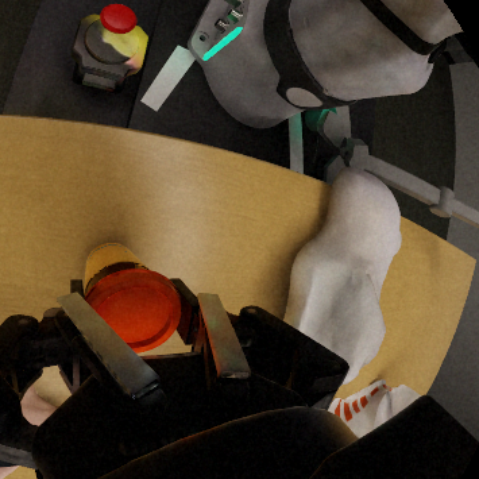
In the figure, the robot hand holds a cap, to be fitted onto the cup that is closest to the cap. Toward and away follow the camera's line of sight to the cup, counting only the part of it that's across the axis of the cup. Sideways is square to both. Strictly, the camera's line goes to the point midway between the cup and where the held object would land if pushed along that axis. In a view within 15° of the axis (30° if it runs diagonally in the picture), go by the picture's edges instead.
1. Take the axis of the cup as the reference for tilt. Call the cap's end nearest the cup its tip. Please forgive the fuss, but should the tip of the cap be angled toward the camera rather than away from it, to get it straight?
No
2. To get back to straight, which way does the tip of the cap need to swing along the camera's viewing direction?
Away from the camera
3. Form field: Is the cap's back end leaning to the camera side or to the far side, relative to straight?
The back end leans 11° to the far side.
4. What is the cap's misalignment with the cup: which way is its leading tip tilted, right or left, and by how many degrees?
Right, 7 degrees
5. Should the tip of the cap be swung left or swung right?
It should be swung left.
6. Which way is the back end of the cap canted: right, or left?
It's canted left.
